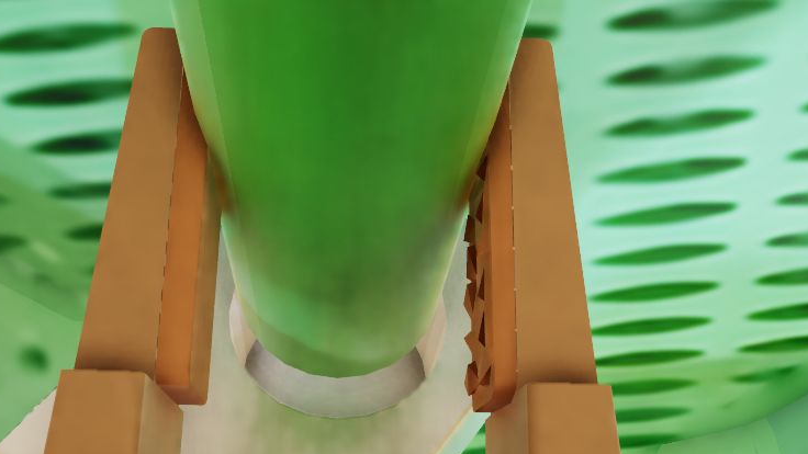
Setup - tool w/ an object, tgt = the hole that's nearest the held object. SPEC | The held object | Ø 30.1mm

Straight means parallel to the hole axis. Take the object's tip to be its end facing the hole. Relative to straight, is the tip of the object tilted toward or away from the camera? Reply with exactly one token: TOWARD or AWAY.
AWAY
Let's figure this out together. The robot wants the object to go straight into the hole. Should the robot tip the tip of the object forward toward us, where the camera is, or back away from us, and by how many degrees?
Forward toward us, 4 degrees.
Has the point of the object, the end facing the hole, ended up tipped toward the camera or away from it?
Away from it
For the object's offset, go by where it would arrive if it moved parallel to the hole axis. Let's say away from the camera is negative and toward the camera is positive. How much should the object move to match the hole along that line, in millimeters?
+3.7 mm
